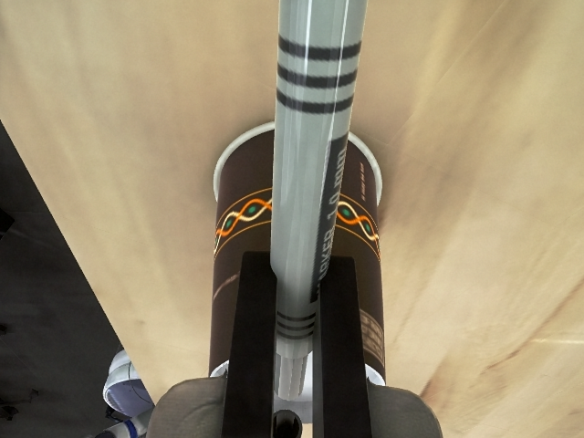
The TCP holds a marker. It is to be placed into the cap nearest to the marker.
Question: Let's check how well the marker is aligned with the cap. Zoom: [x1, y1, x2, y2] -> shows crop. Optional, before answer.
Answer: [210, 308, 340, 438]
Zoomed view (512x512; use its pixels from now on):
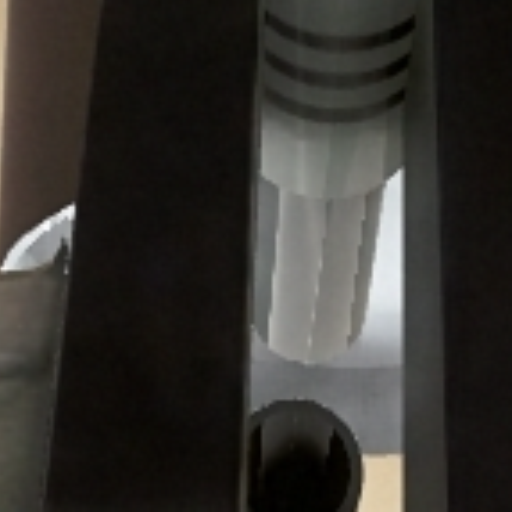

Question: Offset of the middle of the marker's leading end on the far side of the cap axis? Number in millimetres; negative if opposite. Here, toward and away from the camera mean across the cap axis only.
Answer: -0.3

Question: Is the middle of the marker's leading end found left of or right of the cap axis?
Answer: Left

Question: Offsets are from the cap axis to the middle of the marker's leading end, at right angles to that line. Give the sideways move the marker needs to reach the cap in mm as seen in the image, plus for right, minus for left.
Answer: +0.6 mm

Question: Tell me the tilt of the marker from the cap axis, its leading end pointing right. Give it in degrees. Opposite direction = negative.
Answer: 1

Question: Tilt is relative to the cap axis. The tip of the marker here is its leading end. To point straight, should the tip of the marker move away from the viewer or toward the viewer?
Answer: away

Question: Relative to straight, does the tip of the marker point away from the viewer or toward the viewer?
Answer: toward
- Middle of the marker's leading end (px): (308, 303)
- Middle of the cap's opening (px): (294, 469)
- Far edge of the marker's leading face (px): (315, 247)
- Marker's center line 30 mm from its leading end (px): (328, 79)
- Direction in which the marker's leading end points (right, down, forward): [-0.05, 0.75, 0.66]
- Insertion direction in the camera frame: [-0.06, 0.73, 0.68]
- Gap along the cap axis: 35.4 mm
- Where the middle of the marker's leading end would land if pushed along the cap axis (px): (287, 472)
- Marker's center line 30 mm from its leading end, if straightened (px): (334, 93)
